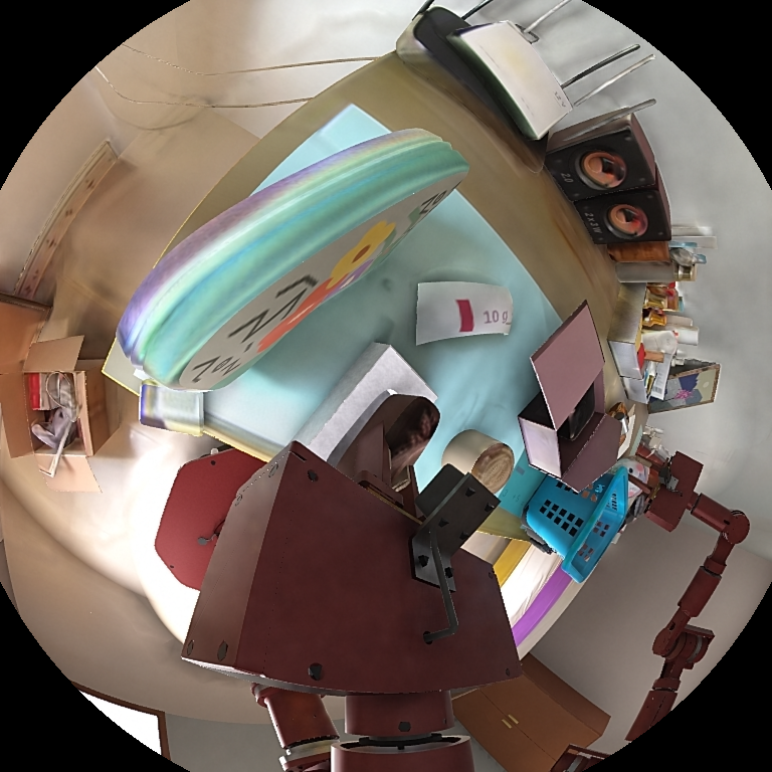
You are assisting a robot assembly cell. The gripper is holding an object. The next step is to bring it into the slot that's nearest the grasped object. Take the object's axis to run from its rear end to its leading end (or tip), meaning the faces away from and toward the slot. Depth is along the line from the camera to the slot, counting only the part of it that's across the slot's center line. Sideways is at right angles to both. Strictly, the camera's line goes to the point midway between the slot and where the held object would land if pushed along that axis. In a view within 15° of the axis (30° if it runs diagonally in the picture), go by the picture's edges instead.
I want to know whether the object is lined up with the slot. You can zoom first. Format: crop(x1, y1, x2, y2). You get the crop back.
crop(300, 360, 470, 530)
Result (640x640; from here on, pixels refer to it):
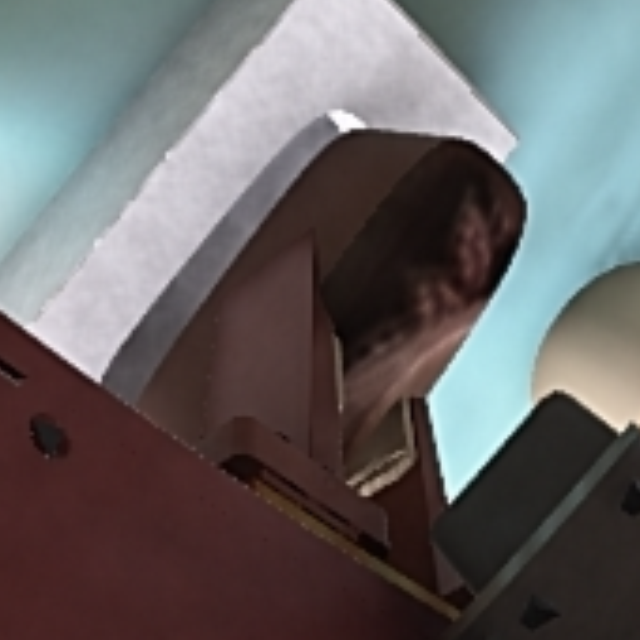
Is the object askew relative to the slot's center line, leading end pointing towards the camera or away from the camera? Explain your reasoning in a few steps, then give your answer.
Leading end at [278, 311]
30 mm back along its center line: [348, 346]
If it were straight, that would be at [351, 374]
The difference has a component of 18.9 px towards the camera
At about 4.63 px/mm, that's 18.9 / 4.63 = 4.1 mm
Its rear end leans asin(4.1 / 30) = 8° that way, so its leading end points away from the camera
=> away
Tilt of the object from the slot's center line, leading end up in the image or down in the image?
down
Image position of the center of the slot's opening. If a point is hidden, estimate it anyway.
[247, 287]
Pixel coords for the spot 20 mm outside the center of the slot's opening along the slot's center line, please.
[289, 324]
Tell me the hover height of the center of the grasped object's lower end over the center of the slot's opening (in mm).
11.2 mm
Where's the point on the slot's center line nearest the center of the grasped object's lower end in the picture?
[269, 307]
